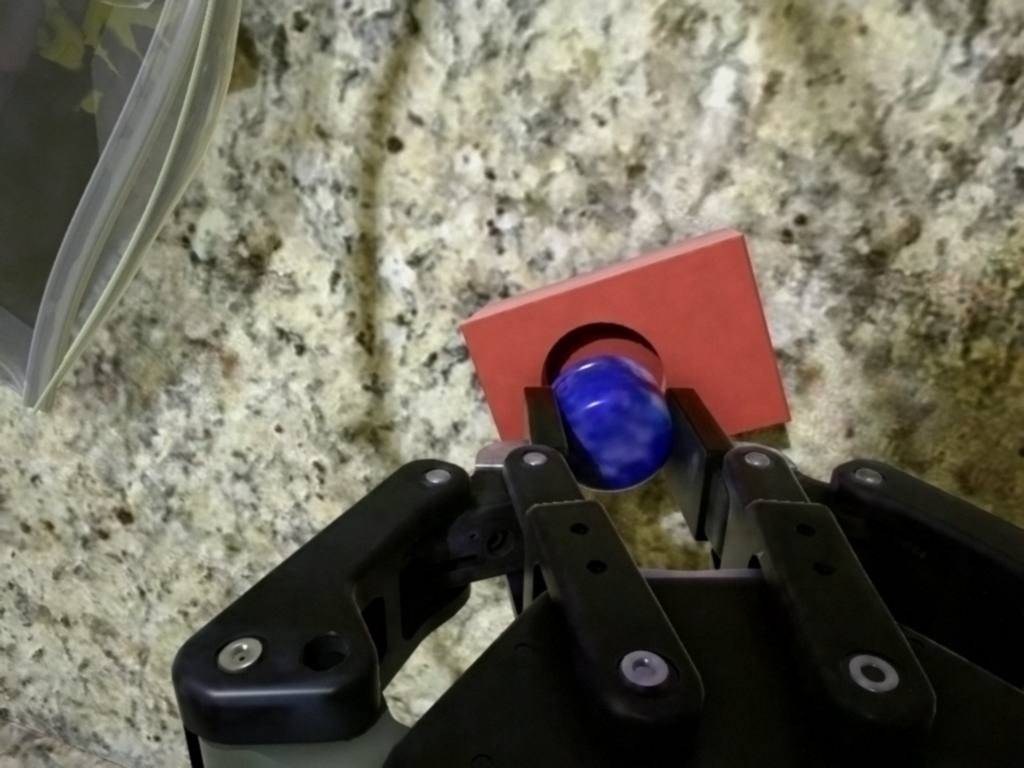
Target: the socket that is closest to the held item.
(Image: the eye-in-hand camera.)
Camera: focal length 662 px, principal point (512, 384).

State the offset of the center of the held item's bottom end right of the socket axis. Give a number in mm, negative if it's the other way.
+1.1
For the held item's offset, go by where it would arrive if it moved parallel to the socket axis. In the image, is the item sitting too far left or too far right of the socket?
Right
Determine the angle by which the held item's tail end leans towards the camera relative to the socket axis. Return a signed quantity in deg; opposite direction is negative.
-14.0
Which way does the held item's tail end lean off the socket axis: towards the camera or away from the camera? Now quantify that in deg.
Away, 14.0°
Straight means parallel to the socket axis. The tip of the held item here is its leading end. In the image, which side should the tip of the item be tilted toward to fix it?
Right
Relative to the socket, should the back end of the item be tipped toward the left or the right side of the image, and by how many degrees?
Toward the left side, 12.2 degrees
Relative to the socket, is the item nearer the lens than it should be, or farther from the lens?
Farther
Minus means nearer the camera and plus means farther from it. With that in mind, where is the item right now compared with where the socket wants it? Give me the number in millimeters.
+3.3 mm
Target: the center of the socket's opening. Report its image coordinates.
(602, 383)
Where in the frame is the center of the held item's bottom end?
(603, 406)
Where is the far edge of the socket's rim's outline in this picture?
(593, 440)
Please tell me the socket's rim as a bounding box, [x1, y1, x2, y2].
[541, 322, 665, 440]
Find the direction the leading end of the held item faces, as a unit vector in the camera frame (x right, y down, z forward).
[-0.02, -0.51, 0.86]
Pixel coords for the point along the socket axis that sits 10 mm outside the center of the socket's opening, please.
(600, 393)
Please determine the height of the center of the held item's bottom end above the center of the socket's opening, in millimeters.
9.9 mm
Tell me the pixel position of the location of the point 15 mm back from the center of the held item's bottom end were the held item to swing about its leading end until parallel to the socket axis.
(600, 424)
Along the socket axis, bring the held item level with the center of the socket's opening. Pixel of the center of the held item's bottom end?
(604, 395)
